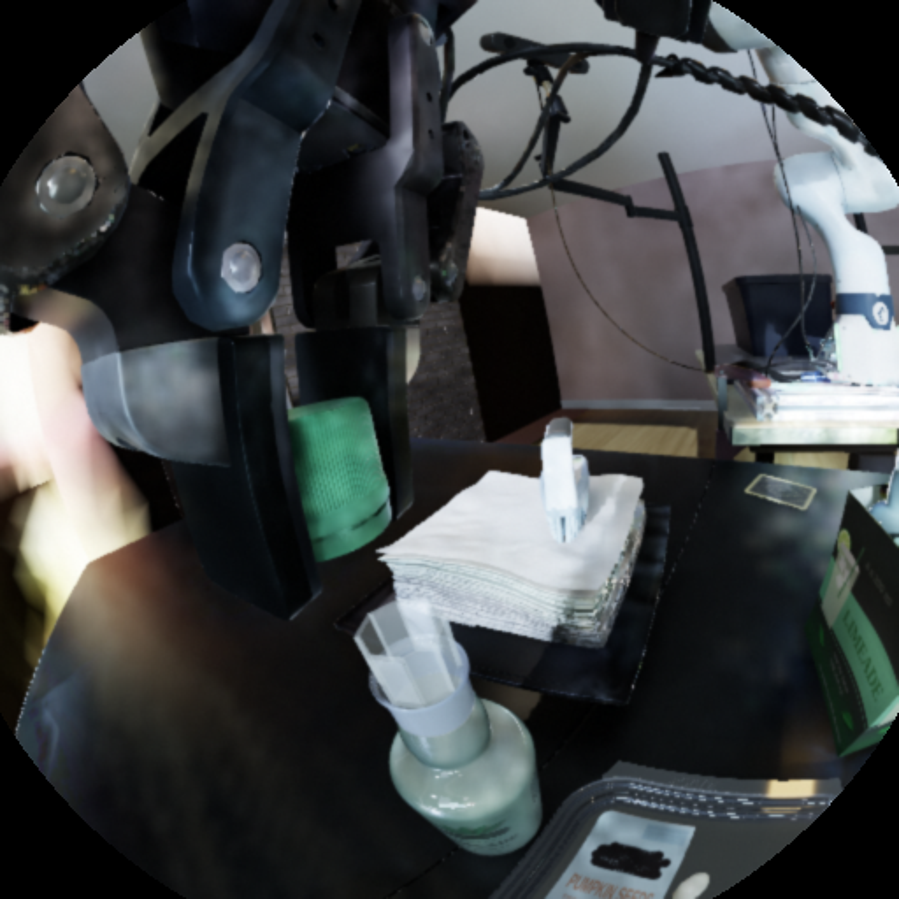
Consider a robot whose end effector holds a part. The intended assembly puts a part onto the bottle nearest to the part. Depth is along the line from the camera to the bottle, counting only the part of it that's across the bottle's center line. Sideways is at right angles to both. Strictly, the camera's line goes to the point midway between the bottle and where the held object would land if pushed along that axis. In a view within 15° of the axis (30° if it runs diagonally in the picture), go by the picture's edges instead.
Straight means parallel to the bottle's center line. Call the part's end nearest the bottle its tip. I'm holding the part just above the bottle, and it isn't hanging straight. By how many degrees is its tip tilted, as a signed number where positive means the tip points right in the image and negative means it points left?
-3°

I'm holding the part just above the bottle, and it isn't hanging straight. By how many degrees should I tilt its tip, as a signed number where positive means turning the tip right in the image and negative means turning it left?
3°

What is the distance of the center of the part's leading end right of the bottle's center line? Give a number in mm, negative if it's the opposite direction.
-6

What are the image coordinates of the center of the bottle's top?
[399, 628]

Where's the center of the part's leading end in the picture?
[324, 527]

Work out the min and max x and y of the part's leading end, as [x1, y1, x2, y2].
[260, 499, 391, 565]

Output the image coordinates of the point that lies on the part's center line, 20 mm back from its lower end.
[295, 418]

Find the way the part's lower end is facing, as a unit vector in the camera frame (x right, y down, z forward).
[0.16, 0.95, 0.26]

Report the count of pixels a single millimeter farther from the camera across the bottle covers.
3.0

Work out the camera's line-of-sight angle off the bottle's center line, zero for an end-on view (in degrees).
49°

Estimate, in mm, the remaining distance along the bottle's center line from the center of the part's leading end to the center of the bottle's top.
27 mm

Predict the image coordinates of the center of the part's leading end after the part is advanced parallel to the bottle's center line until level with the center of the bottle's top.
[371, 636]

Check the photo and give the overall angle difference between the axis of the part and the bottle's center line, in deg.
3°
